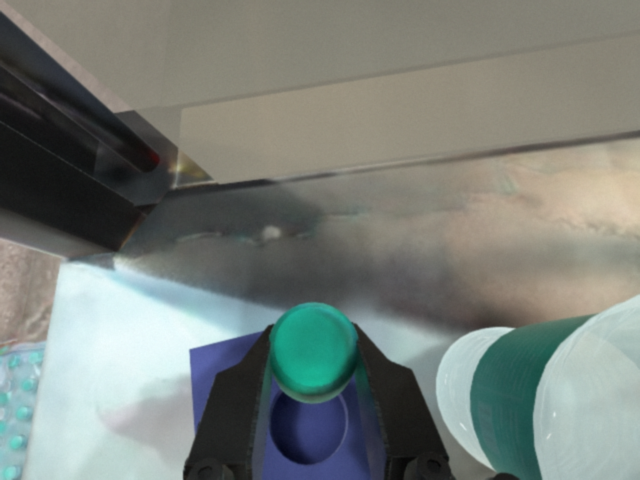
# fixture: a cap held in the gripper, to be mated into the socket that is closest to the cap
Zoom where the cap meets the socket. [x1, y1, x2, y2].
[130, 190, 420, 480]
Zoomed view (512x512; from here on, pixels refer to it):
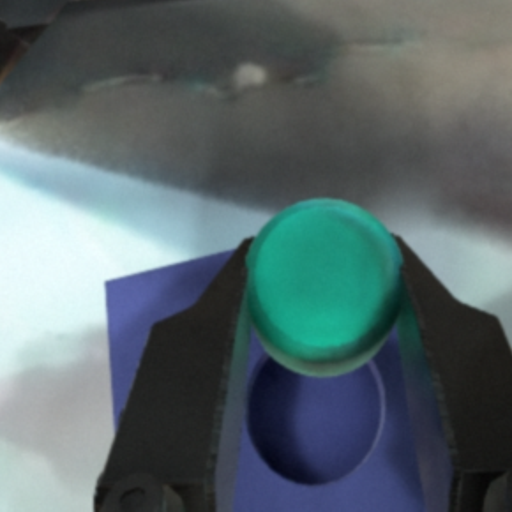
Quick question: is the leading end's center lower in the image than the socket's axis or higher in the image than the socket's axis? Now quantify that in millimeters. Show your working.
Leading end at (322, 296), socket at (315, 401)
Gap along the axis ≈ 23.0 mm
Pushed straight in, it lands at (321, 319)
Its miss has a component of 82.6 px up in the image
Scale that way ≈ 4.66 px/mm
Offset = 82.6 / 4.66 = 17.7 mm
Final answer: 17.7 mm higher
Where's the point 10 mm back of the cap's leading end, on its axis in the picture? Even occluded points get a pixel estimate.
(323, 283)
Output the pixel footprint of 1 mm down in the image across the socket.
5.0
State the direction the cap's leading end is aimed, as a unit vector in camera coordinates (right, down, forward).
[-0.04, 0.54, 0.84]
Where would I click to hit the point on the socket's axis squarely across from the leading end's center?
(315, 390)
